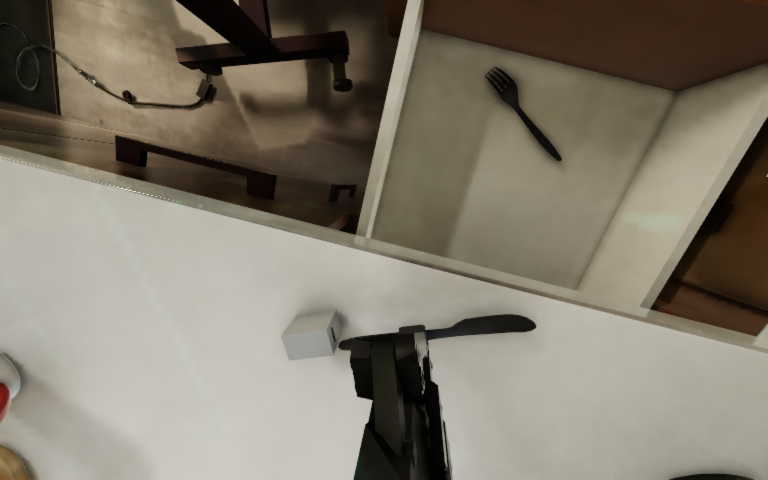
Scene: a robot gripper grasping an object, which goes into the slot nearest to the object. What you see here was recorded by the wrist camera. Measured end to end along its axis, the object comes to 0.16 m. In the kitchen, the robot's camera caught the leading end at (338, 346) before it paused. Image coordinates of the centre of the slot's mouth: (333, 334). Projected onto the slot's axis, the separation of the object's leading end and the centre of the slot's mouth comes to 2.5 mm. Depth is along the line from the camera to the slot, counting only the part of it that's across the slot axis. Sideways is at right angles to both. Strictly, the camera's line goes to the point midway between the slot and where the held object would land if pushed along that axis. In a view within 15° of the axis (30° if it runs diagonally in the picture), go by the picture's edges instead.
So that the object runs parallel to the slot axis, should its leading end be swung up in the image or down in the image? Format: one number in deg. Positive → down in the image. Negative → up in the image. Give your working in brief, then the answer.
Leading end at (338, 346)
50 mm back along its center line: (396, 338)
If it were straight, that would be at (396, 339)
The difference has a component of 0.6 px up in the image
At about 1.32 px/mm, that's 0.6 / 1.32 = 0.5 mm
Its rear end leans asin(0.5 / 50) = 1° that way, so its leading end points down in the image
=> -1
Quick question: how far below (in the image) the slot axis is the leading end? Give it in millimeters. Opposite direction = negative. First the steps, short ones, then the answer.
Leading end at (338, 346), slot at (333, 334)
Gap along the axis ≈ 2.5 mm
Pushed straight in, it lands at (335, 346)
Its miss has a component of 11.9 px down in the image
Scale that way ≈ 1.28 px/mm
Offset = 11.9 / 1.28 = 9.3 mm
=> 9.3
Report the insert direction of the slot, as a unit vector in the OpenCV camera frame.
[-0.98, 0.16, 0.10]
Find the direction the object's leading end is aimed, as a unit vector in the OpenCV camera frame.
[-0.98, 0.17, 0.10]
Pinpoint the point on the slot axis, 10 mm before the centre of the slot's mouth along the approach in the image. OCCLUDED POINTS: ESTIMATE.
(344, 333)
